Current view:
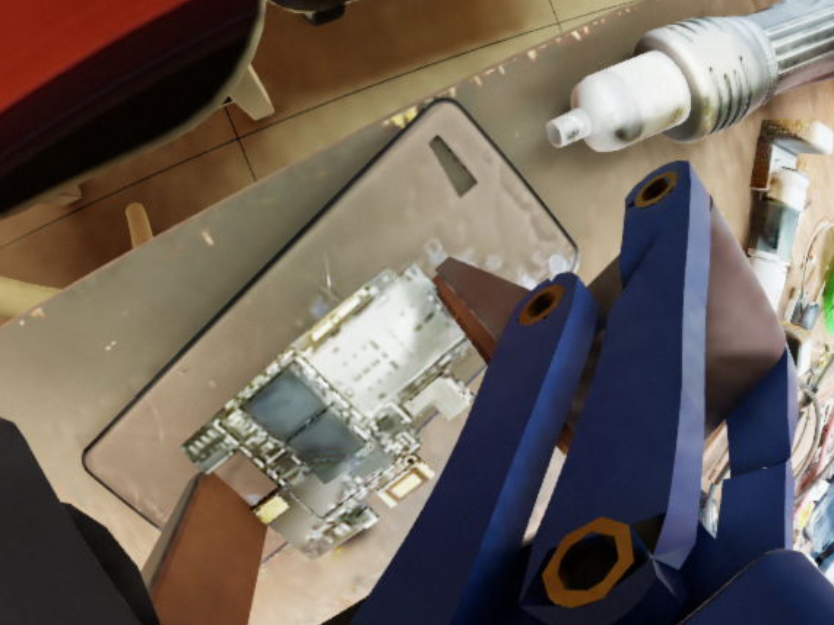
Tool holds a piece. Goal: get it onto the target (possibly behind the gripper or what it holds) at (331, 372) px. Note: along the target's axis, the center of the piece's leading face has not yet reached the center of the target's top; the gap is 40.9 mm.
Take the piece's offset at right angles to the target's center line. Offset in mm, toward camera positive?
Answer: 3.7 mm
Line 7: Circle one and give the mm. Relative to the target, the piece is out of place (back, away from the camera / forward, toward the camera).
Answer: Forward, toward the camera, 3.7 mm
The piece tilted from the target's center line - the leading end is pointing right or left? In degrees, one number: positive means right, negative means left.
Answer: 6.3
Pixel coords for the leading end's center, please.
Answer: (352, 426)
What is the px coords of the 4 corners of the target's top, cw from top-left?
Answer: (446, 84), (589, 260), (237, 585), (69, 464)
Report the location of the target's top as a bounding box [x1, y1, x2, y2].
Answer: [69, 84, 589, 585]
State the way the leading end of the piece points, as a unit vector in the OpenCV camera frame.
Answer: [0.01, -0.22, 0.98]
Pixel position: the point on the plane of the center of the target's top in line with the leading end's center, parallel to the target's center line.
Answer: (327, 361)
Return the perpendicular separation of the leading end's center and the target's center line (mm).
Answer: 3.7
